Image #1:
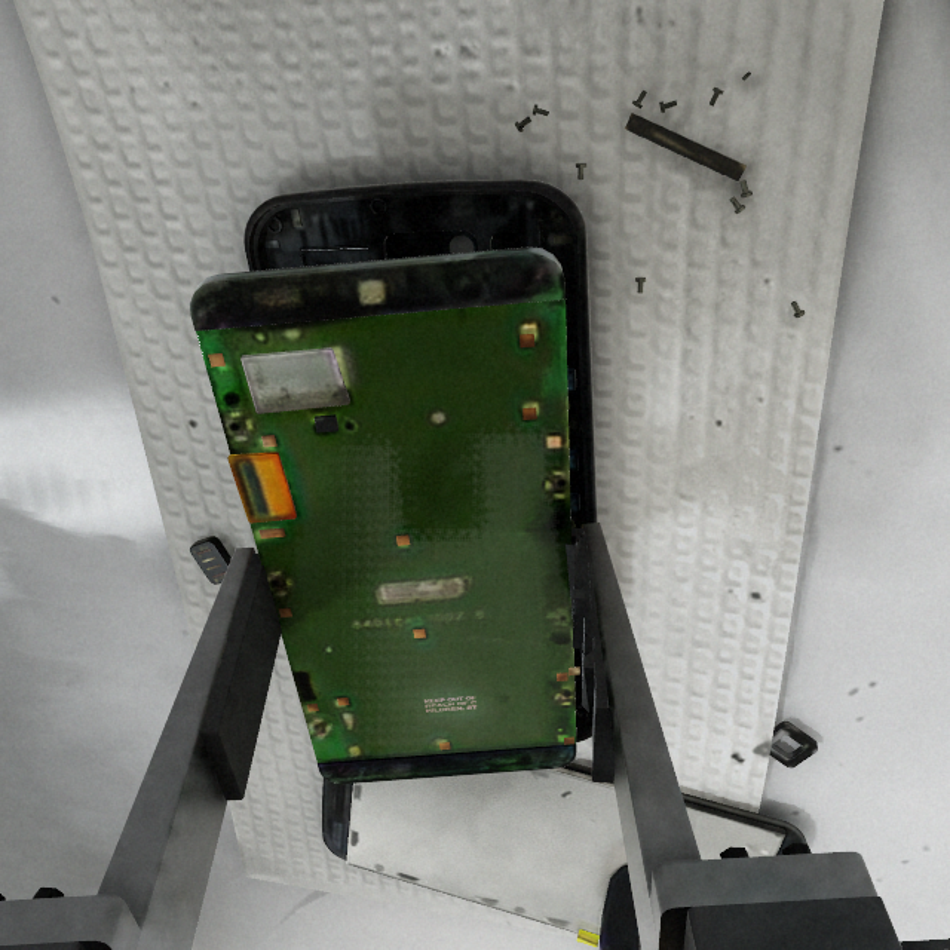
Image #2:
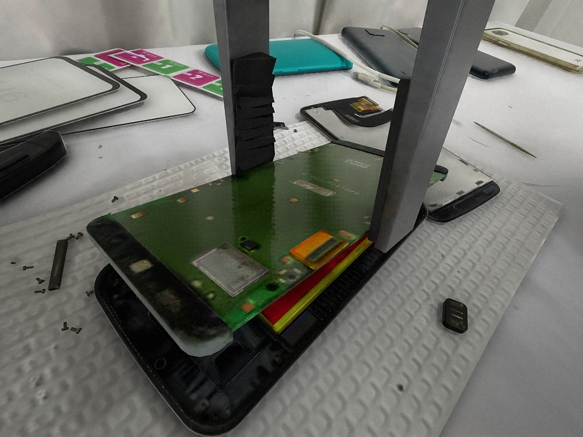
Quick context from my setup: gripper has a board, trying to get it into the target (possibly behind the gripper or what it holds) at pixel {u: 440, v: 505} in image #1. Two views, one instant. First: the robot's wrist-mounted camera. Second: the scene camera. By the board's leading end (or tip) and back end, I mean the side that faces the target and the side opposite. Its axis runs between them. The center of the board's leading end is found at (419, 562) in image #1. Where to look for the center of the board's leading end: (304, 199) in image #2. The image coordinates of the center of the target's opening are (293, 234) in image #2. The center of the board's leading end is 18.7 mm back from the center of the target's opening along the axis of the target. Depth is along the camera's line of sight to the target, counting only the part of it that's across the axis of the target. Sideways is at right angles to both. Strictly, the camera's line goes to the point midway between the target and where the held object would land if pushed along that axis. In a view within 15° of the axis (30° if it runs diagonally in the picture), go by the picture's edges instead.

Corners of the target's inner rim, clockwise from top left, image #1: (237, 201), (576, 182), (601, 747), (349, 722)
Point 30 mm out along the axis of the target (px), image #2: (304, 179)
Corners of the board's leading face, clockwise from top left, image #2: (84, 233), (338, 145), (449, 176), (196, 368)
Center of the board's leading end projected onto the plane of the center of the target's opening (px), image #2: (297, 231)
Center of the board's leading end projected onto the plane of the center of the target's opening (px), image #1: (442, 516)
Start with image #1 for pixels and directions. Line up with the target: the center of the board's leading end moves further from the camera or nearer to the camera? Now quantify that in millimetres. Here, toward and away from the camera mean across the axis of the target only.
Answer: 2.4 mm nearer
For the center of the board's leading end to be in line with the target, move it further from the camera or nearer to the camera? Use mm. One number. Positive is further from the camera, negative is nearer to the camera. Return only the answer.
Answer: -2.4
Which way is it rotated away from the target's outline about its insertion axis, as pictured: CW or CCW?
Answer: CW
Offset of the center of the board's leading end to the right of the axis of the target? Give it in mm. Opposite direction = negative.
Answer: +1.6
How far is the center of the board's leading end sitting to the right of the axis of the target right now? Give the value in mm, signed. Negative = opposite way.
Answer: +1.6
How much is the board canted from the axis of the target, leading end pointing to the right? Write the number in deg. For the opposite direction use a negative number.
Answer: -16
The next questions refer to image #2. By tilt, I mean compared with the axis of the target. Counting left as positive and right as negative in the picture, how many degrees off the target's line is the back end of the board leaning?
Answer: 8°
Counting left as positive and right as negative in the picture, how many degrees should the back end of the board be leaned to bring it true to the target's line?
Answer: -8°
